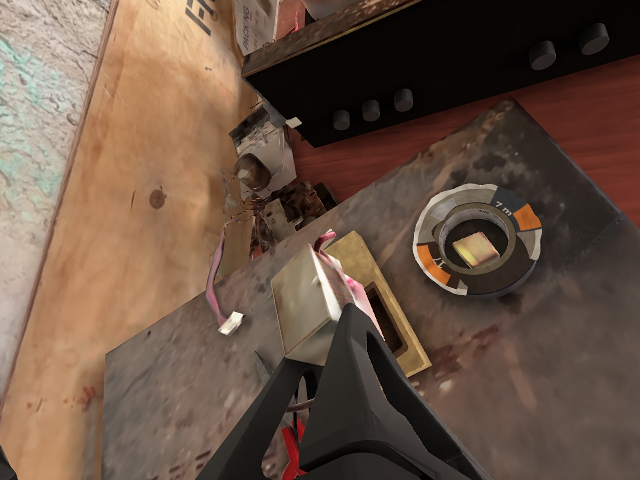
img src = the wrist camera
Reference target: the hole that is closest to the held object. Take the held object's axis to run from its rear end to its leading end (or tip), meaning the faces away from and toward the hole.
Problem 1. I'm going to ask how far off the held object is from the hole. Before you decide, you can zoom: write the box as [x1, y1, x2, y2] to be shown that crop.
[270, 230, 440, 400]
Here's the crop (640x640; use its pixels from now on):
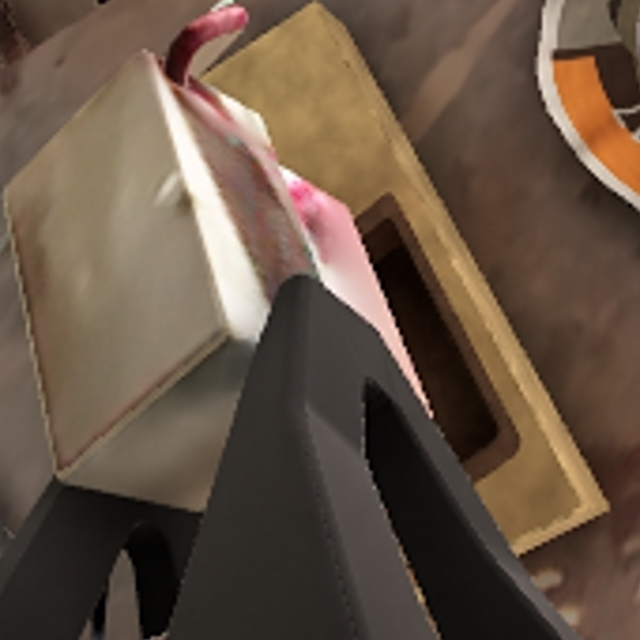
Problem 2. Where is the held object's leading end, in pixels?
[334, 351]
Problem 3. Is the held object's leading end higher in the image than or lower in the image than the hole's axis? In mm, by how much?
0.3 mm lower
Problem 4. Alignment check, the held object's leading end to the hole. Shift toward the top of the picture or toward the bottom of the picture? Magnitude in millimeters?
0.3 mm up
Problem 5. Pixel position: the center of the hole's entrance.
[384, 363]
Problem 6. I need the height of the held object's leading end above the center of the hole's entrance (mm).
18.7
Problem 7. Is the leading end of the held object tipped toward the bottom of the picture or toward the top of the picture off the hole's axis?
Down
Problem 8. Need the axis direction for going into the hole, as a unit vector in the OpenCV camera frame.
[0.48, 0.31, 0.82]
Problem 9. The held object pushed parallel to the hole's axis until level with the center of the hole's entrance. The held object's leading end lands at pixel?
[381, 364]
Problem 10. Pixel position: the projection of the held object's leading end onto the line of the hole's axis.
[337, 350]
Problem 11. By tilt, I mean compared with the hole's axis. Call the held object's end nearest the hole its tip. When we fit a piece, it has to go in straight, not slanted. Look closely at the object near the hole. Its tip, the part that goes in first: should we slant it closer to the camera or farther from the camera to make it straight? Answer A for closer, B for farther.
B
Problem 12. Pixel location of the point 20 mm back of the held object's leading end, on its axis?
[247, 320]
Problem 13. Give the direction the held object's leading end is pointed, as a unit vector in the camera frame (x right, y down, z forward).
[0.64, 0.37, 0.67]
